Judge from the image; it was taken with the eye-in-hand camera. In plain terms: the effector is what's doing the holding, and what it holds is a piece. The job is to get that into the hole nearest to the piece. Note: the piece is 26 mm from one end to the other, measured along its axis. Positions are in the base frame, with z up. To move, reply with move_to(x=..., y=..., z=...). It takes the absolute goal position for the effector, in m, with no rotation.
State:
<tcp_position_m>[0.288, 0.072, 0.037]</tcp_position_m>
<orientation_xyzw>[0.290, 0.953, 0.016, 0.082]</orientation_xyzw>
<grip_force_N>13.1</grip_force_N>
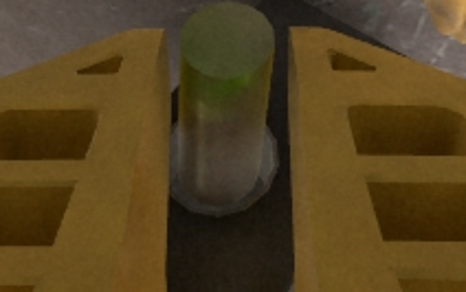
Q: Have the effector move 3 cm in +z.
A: move_to(x=0.288, y=0.072, z=0.067)
